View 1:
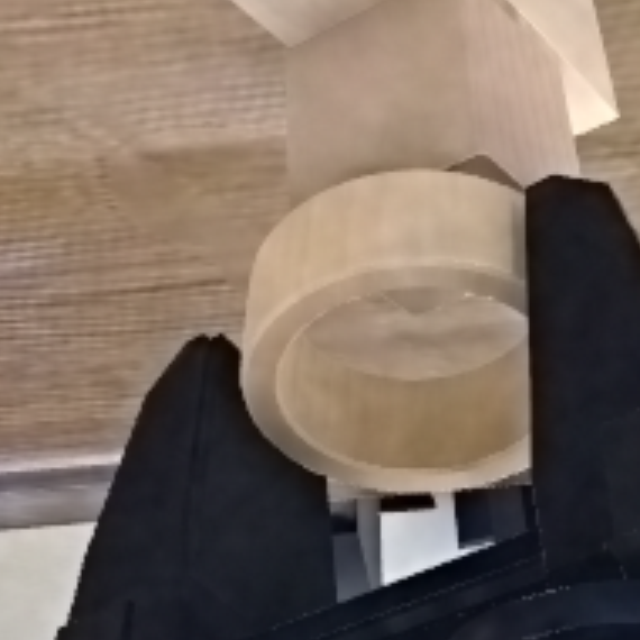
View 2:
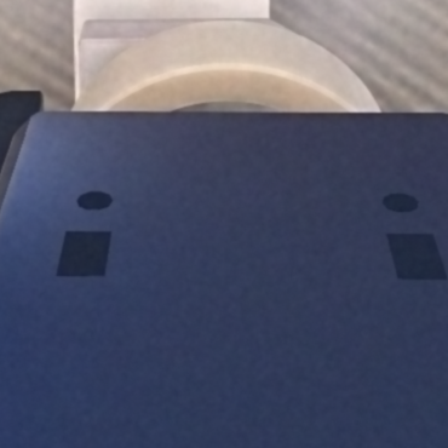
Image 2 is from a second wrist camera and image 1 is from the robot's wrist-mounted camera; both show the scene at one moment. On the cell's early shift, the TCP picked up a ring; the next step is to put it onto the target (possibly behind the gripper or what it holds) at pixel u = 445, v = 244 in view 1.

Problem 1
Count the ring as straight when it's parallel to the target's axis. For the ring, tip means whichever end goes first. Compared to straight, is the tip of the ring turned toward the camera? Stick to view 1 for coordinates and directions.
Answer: No
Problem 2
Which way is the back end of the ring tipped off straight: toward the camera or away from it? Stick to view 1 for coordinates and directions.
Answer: The back end is tipped toward the camera.
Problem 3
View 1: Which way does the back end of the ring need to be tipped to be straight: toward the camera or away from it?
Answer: The back end needs to be tipped away from the camera.
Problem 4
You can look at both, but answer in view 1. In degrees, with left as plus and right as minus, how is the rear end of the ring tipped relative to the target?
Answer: +2°
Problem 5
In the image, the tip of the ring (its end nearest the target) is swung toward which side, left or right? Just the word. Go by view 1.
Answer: right
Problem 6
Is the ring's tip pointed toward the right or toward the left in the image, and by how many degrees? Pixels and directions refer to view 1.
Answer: Toward the right, 2°
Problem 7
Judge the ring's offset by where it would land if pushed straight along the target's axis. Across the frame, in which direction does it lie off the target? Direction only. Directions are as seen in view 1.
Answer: left
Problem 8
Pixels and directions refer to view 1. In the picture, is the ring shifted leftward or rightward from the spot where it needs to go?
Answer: It's shifted leftward.
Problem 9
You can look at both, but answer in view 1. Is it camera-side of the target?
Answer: Yes.
